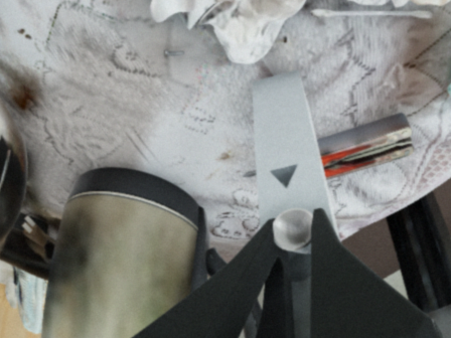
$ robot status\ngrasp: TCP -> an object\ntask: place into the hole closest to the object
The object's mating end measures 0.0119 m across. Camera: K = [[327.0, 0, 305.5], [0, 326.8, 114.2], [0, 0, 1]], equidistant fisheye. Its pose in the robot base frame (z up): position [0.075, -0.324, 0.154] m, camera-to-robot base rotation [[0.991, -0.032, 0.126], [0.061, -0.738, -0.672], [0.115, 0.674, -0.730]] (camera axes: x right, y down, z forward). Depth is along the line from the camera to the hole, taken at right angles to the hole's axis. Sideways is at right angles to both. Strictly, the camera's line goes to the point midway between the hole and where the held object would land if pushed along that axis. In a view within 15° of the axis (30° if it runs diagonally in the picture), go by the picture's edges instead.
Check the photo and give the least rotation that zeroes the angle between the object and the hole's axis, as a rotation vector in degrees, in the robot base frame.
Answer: [-3, -1, 0]
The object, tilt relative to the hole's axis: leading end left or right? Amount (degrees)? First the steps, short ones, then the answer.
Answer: Leading end at (306, 246)
10 mm back along its center line: (300, 237)
If it were straight, that would be at (300, 236)
The difference has a component of 0.7 px left
At about 2.78 px/mm, that's 0.7 / 2.78 = 0.3 mm
Its rear end leans asin(0.3 / 10) = 2° that way, so its leading end points right
=> right, 2°
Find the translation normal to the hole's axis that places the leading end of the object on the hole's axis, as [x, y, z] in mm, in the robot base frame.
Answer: [-4.1, -1.2, 5.3]
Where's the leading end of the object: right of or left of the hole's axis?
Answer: right
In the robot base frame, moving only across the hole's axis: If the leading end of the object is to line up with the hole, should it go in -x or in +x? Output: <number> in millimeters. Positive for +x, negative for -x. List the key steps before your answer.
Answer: Move right ≈ -6.0 mm, along [0.89, 0.25, -0.39]
Move away from the camera ≈ -3.2 mm, along [-0.37, -0.10, -0.92]
x: -6.0 × 0.89 + -3.2 × -0.37 = -4.2 mm
=> -4.2
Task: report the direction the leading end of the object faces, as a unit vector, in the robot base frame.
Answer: [0.28, -0.96, -0.05]
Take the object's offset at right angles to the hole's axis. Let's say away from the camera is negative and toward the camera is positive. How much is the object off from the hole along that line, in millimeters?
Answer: -3.2 mm
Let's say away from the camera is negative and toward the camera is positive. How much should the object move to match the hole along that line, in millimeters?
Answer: +3.2 mm
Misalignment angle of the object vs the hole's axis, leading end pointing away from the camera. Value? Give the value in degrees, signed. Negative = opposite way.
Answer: +2
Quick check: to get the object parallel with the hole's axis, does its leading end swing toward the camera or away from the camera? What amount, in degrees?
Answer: toward, 2°
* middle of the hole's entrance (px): (297, 261)
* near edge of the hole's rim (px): (307, 278)
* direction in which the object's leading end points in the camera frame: [0.21, 0.67, 0.71]
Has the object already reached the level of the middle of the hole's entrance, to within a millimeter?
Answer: yes
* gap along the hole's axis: 0.6 mm
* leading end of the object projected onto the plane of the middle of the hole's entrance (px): (306, 247)
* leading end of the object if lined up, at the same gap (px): (296, 261)
